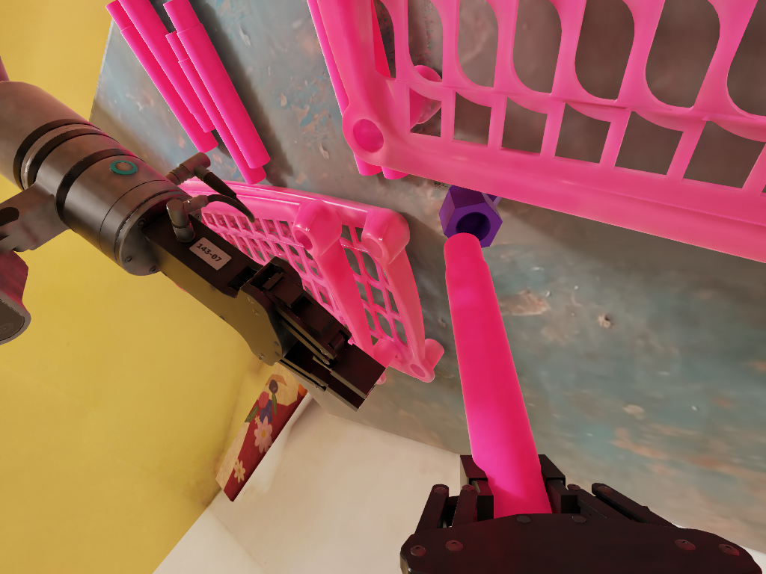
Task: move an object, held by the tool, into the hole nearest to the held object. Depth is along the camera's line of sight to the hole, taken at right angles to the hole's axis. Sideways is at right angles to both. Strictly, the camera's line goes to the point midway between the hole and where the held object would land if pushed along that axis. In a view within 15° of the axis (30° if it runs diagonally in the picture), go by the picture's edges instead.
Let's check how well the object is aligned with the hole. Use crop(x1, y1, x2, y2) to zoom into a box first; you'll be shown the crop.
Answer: crop(350, 160, 560, 370)
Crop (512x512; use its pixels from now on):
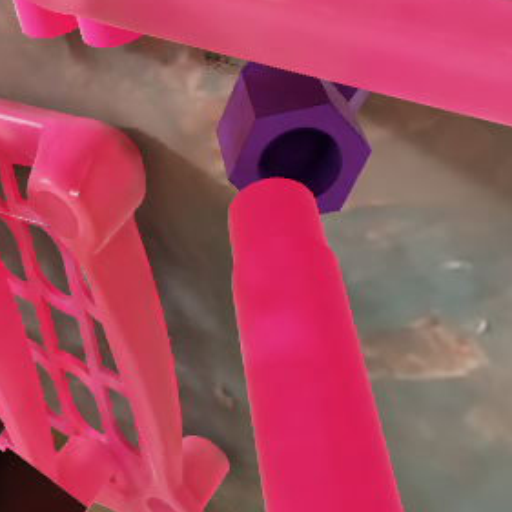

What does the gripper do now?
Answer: Swing the object's back end 4° right and 8° to the near side, pivoting on its leading end. Shift the object 11 mm right and 10 mm to the far side. Then slide it straight in.

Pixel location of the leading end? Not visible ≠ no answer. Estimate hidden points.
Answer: (271, 211)

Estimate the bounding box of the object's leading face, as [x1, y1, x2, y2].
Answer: [227, 176, 315, 243]

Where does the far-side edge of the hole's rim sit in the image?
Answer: (310, 199)

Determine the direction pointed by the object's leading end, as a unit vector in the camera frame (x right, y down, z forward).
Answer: [0.00, -0.70, 0.71]

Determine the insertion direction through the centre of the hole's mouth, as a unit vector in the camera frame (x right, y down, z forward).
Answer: [-0.01, -0.59, 0.81]

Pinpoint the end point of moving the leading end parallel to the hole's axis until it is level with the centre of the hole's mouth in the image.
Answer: (253, 151)
